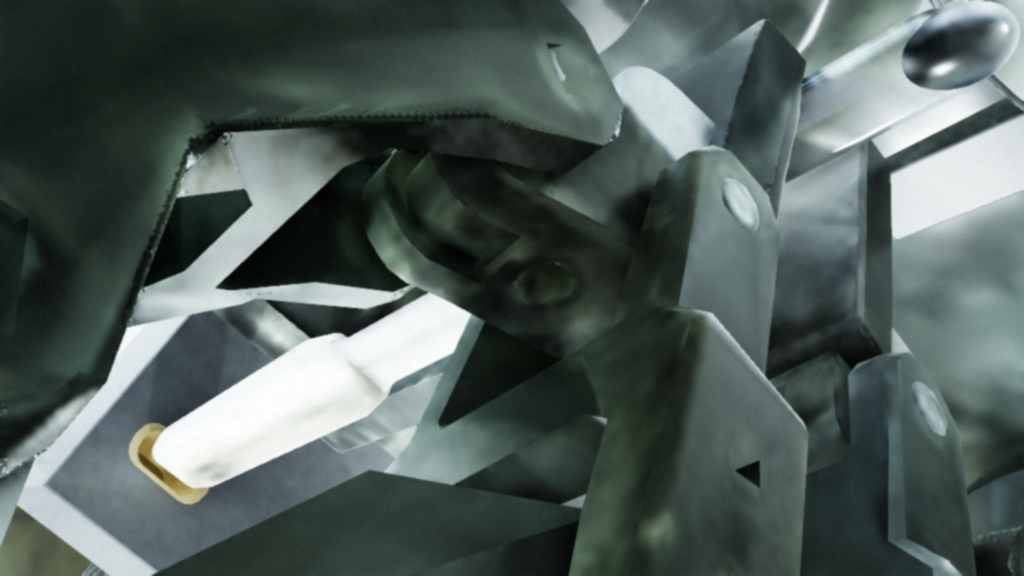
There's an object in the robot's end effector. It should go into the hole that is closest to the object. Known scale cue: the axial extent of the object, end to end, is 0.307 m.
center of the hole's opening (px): (172, 463)
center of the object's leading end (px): (178, 463)
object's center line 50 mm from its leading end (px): (258, 419)
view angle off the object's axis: 23°
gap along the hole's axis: 4 mm
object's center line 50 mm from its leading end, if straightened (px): (275, 449)
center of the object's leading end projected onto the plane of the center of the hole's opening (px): (172, 464)
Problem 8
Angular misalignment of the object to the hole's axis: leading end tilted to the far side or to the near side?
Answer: far side
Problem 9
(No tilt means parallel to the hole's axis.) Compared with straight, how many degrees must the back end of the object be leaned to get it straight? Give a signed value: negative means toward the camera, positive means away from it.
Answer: +4°
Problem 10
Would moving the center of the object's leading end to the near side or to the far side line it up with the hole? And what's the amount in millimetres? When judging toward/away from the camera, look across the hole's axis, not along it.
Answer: 0 mm
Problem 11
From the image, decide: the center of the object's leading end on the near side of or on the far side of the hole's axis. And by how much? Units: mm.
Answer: 0 mm
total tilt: 9°
